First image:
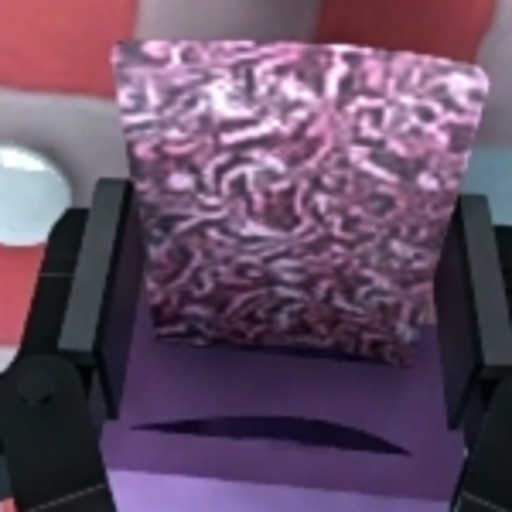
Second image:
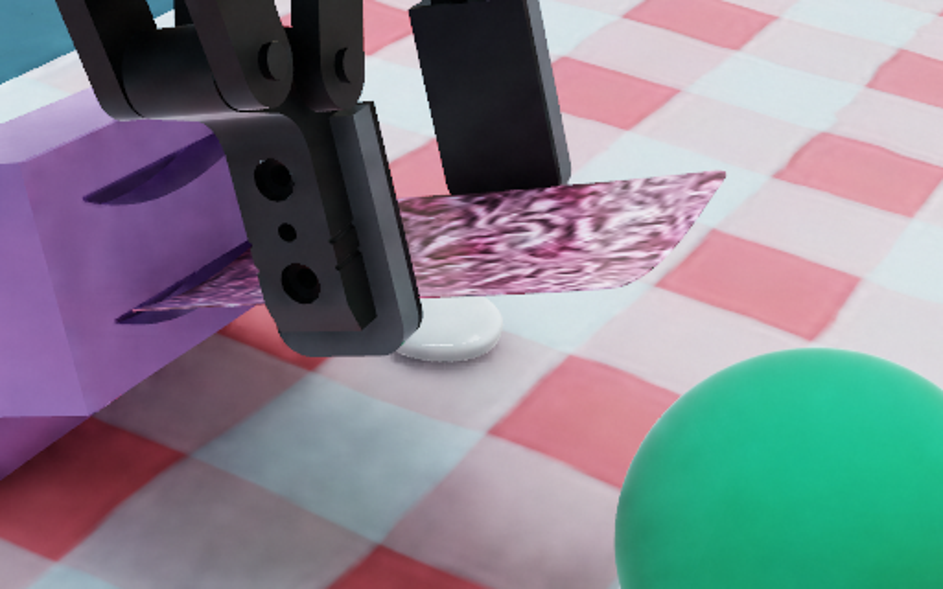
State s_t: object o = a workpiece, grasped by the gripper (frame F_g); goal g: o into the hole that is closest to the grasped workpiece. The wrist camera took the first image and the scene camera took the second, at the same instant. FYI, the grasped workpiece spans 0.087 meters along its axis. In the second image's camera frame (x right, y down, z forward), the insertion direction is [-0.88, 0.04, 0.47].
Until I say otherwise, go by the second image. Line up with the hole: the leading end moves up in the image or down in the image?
Down

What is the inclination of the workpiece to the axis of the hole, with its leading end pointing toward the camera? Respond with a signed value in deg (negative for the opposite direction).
0.6

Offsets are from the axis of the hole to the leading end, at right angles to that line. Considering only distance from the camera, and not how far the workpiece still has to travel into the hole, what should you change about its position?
Move it farther from the camera
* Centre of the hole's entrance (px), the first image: (281, 342)
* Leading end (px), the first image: (283, 350)
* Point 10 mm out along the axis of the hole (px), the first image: (283, 318)
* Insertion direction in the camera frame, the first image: [-0.06, 0.64, 0.76]
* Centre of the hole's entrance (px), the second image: (216, 277)
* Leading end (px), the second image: (218, 264)
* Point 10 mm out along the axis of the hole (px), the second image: (263, 274)
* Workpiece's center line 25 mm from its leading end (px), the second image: (339, 256)
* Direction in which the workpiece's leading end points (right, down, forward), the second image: [-0.89, 0.05, 0.46]
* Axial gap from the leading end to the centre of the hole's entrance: 1.4 mm
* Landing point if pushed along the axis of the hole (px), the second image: (211, 264)
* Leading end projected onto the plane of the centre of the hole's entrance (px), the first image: (282, 353)
